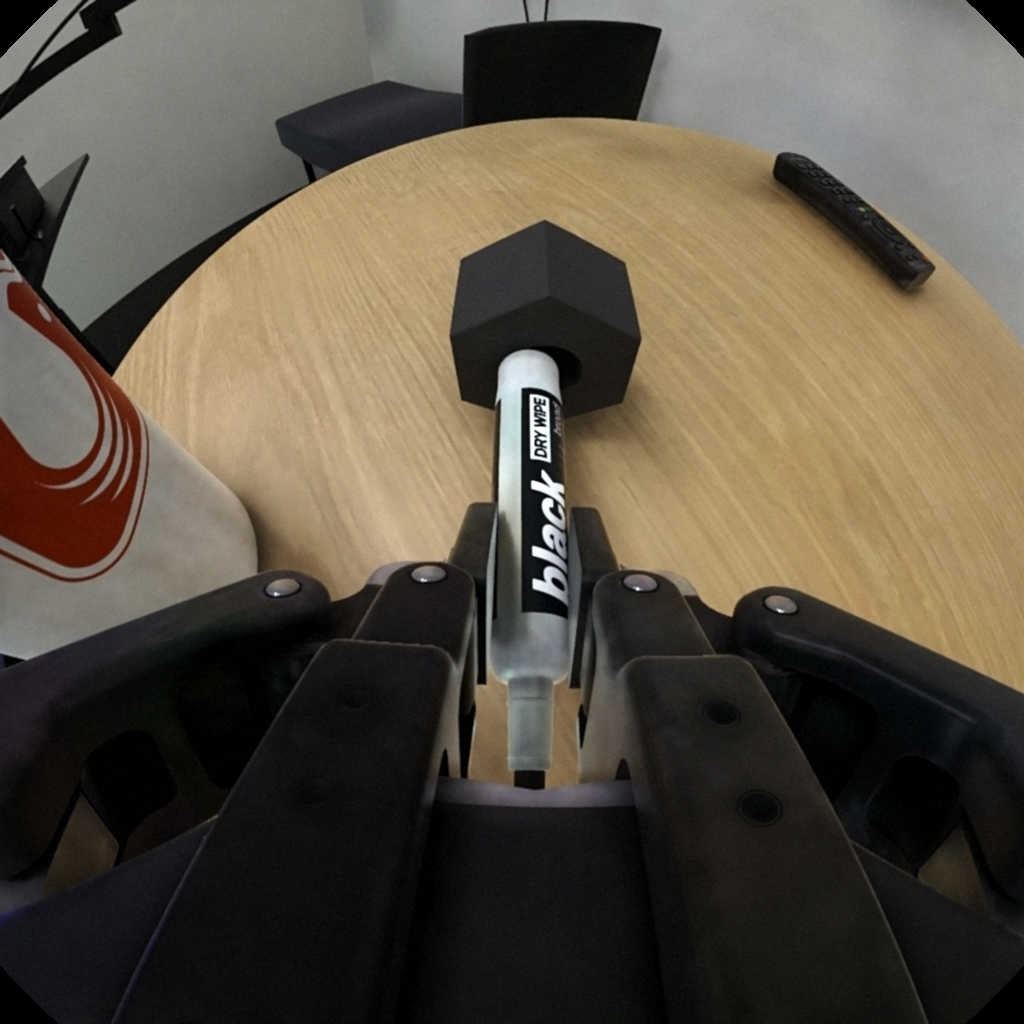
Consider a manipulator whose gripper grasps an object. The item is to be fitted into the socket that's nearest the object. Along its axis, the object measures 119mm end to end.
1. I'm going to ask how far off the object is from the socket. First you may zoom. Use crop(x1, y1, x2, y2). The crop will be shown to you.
crop(370, 280, 670, 580)
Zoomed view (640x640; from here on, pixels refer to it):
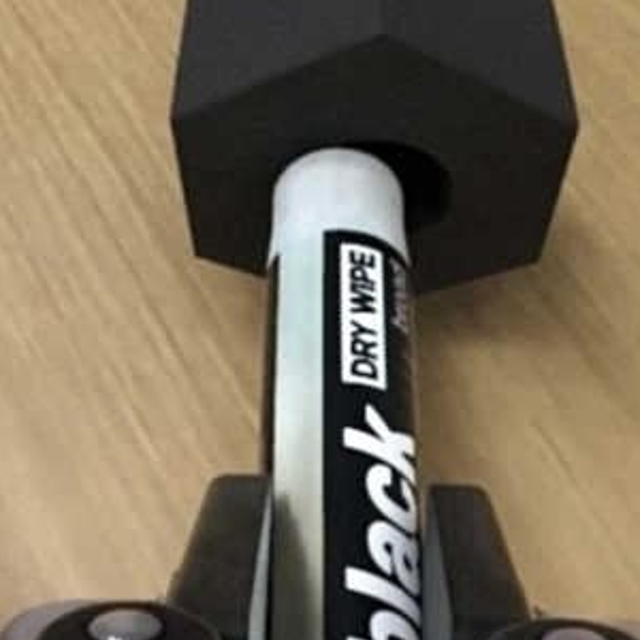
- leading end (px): (337, 197)
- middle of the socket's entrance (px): (372, 195)
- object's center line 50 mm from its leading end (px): (339, 477)
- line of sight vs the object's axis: 39°
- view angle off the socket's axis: 50°
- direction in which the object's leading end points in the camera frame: [0.02, -0.82, 0.57]
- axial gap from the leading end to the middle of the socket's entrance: 2.0 mm
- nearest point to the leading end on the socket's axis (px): (372, 205)

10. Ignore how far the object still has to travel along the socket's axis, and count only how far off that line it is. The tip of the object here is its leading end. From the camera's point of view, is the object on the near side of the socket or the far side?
The near side.

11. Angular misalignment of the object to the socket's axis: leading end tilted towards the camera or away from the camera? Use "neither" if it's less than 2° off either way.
away

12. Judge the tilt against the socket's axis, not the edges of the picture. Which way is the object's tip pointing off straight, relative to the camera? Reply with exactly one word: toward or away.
away
